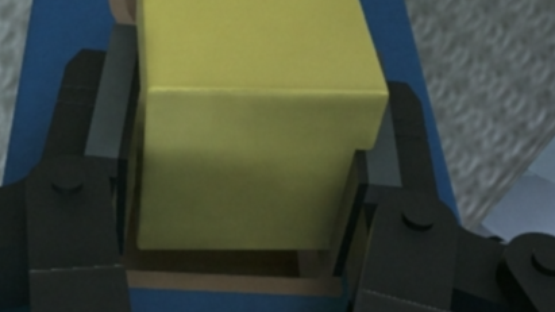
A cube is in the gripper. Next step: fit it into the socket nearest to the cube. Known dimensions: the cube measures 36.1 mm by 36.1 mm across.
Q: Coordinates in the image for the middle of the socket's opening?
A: (212, 194)
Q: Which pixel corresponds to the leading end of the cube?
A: (230, 176)
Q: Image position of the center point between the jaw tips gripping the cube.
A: (240, 97)
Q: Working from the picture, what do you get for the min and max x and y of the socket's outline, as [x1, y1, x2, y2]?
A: [107, 119, 320, 279]
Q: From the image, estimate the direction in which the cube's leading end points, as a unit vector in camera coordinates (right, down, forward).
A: [-0.09, 0.69, 0.72]
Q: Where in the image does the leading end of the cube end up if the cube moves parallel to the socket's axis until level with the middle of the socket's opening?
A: (229, 186)
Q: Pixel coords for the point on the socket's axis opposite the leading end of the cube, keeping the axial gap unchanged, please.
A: (214, 184)
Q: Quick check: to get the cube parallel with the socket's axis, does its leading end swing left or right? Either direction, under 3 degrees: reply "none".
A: none
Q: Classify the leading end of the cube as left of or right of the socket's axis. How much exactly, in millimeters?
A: right, 2.8 mm
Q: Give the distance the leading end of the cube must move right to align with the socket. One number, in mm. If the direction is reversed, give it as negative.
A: -2.8
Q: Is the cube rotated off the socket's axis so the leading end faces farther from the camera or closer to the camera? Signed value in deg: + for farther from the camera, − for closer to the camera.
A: -2
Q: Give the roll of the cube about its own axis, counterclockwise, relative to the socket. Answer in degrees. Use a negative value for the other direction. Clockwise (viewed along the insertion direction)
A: +3
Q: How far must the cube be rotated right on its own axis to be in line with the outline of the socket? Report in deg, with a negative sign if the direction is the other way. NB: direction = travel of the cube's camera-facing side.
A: -3
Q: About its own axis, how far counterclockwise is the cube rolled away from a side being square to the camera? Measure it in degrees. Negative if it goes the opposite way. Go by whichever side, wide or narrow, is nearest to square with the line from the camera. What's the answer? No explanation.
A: +12
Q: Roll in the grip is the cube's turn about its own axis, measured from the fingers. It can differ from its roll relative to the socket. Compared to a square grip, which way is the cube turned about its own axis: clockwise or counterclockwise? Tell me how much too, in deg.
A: counterclockwise, 8 degrees
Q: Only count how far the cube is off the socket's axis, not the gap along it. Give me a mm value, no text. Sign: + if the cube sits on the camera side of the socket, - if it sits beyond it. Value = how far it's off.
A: -2.7
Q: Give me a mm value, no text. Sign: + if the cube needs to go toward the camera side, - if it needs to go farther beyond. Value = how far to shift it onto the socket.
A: 2.7
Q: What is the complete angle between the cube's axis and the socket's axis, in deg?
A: 2 degrees
